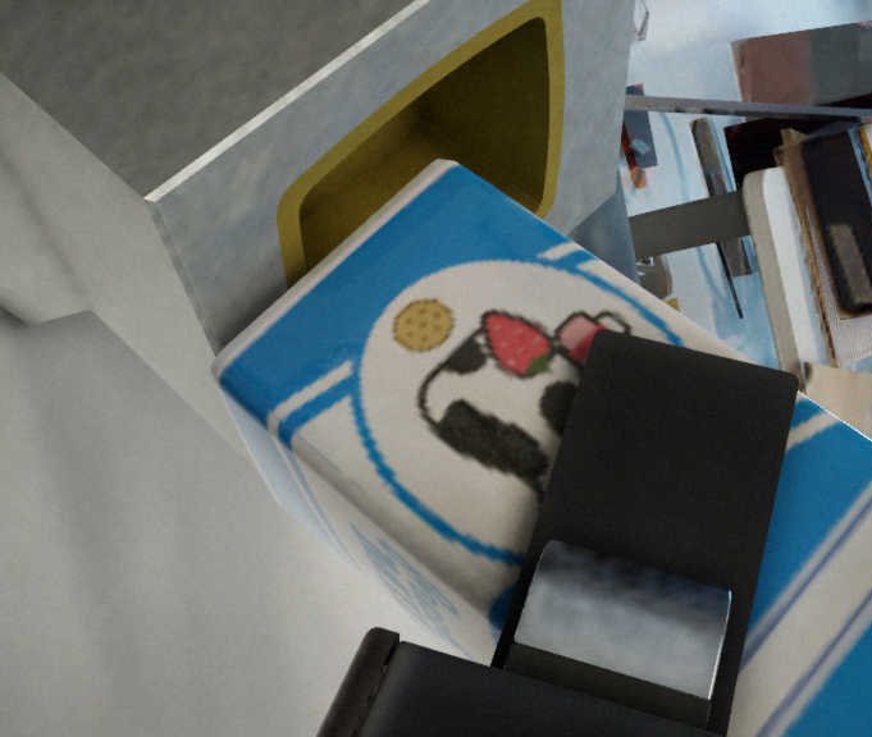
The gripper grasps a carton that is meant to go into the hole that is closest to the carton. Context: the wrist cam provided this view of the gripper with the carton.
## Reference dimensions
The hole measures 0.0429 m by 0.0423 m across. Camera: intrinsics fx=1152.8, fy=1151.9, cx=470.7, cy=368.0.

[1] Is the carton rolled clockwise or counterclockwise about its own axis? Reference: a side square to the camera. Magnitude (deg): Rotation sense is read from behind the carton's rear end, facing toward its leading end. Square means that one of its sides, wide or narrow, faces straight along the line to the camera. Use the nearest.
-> Clockwise, 18 degrees
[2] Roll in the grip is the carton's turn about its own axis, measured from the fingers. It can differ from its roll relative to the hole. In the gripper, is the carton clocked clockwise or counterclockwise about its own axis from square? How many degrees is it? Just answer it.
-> Clockwise, 1 degree
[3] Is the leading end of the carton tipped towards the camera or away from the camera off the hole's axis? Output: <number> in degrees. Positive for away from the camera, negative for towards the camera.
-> -1
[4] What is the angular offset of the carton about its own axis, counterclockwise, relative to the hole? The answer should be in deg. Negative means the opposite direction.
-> 2
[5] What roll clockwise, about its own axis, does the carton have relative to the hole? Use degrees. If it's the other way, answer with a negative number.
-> -2
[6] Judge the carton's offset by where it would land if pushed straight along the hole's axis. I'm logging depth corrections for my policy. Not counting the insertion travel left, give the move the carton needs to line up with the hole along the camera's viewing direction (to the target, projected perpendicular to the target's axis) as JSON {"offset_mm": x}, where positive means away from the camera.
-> {"offset_mm": 1.3}
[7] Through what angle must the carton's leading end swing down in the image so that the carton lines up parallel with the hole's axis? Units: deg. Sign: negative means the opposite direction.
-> -3
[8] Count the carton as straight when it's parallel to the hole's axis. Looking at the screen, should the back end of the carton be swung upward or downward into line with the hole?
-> downward
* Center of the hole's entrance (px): (438, 206)
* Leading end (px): (349, 333)
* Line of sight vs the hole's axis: 61 degrees
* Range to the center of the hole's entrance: 15.2 cm
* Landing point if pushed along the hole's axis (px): (337, 322)
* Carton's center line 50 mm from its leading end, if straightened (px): (648, 591)
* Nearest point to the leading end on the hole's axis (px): (451, 216)
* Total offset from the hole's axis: 20.1 mm
